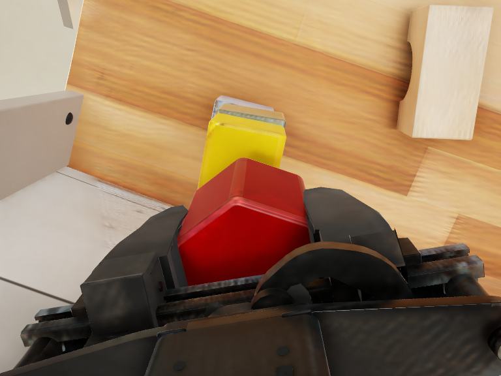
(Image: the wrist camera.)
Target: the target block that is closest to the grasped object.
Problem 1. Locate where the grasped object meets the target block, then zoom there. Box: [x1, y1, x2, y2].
[140, 100, 370, 330]
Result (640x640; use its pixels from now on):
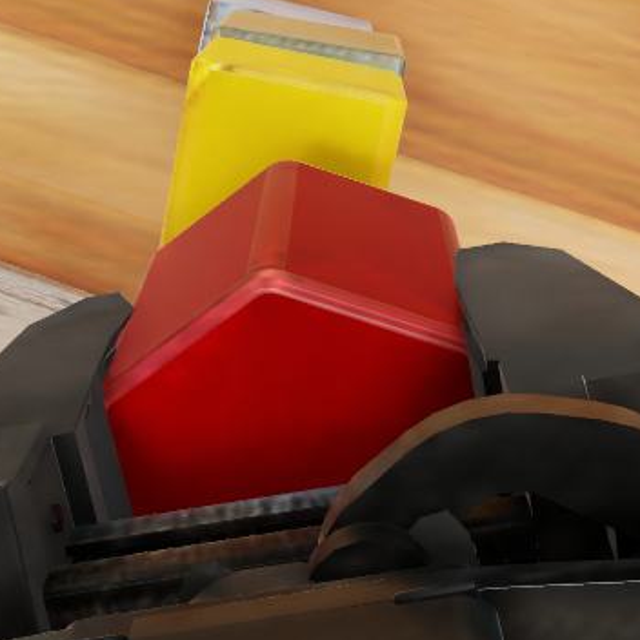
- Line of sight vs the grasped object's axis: 22°
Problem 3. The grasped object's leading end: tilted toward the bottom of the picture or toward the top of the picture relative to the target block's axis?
Up
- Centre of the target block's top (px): (278, 186)
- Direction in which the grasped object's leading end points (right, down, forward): [0.03, -0.32, 0.95]
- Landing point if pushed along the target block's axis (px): (318, 279)
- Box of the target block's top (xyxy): [156, 55, 406, 310]
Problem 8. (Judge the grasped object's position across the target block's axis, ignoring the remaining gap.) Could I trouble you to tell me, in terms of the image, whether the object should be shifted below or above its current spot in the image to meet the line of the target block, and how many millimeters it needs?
Above, 12.9 mm
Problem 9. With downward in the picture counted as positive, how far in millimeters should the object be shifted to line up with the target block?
-12.9 mm
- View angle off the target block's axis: 13°
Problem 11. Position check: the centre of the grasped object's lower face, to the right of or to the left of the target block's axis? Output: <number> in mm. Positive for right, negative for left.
5.3
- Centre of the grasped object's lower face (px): (314, 319)
